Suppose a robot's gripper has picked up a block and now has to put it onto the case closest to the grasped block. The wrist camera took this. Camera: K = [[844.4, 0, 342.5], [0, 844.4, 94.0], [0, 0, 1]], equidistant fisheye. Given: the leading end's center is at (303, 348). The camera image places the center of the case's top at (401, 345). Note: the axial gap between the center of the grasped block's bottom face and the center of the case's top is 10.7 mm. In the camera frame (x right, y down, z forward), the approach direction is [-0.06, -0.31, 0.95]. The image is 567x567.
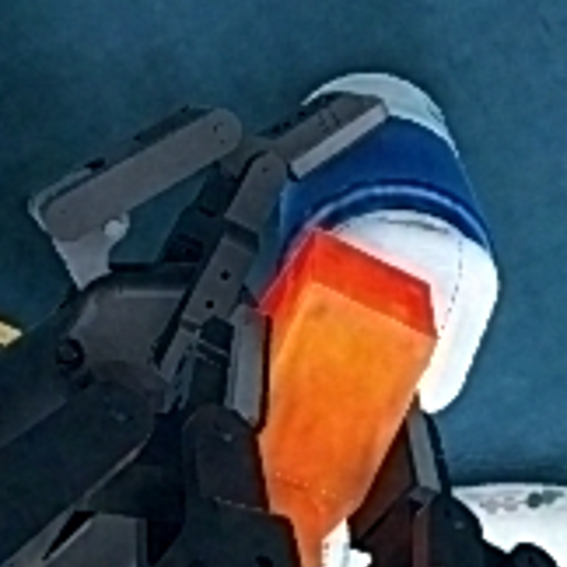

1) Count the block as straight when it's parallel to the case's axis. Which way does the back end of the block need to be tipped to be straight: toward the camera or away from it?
The back end needs to be tipped toward the camera.

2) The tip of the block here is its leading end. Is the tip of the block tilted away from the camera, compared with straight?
No

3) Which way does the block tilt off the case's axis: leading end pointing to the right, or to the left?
right

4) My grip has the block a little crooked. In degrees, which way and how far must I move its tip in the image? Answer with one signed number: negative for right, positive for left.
4°

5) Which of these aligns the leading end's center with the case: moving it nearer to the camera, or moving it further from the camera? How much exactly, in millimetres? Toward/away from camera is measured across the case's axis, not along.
further, 10.6 mm

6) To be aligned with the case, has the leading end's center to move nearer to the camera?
no

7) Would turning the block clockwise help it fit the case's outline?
No.

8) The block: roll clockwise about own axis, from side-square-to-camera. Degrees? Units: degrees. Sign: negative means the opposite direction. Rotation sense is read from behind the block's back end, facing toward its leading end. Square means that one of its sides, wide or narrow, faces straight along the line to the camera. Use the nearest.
28

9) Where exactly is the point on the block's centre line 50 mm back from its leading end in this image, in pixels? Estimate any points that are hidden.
(295, 517)

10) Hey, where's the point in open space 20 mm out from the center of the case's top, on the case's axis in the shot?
(412, 394)

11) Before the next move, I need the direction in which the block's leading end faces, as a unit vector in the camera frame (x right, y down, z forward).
[-0.01, -0.39, 0.92]

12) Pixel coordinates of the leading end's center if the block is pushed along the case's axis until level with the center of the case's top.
(302, 322)

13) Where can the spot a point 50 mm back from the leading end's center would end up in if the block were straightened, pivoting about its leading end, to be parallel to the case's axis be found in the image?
(310, 502)

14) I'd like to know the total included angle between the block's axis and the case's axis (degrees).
6°
